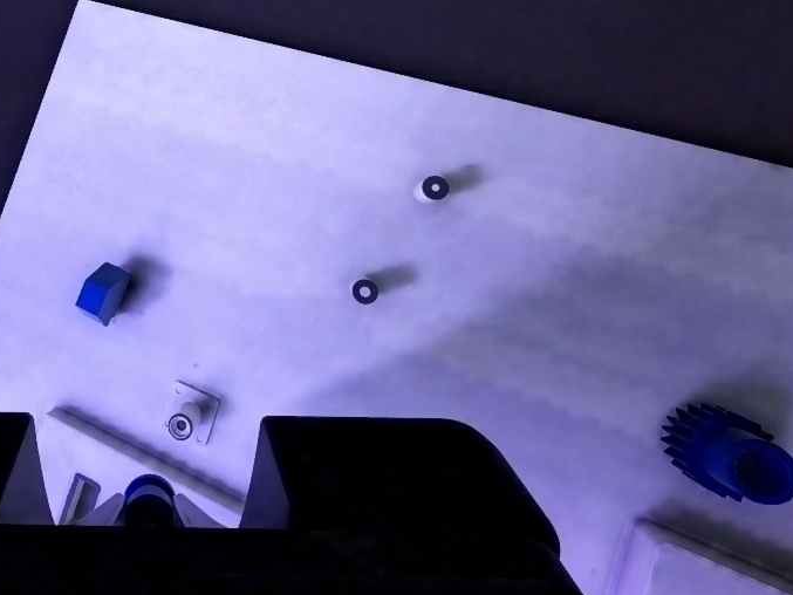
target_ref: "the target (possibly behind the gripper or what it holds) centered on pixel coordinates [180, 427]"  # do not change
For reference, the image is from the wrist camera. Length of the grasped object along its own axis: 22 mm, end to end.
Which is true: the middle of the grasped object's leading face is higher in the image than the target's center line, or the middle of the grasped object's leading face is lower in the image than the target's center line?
Lower
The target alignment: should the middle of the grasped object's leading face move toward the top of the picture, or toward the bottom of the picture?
Up
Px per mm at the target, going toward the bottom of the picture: 3.2
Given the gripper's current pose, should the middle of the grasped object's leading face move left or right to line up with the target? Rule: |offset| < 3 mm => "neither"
neither
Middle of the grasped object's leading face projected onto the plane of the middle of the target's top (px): x=181, y=453
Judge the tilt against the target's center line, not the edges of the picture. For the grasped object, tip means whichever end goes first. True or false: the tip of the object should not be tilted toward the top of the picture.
False
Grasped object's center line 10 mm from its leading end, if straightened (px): x=138, y=520
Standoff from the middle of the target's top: 37 mm
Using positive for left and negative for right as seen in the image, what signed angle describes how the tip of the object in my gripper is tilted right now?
16°
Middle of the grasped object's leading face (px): x=149, y=503
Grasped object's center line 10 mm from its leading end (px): x=149, y=518
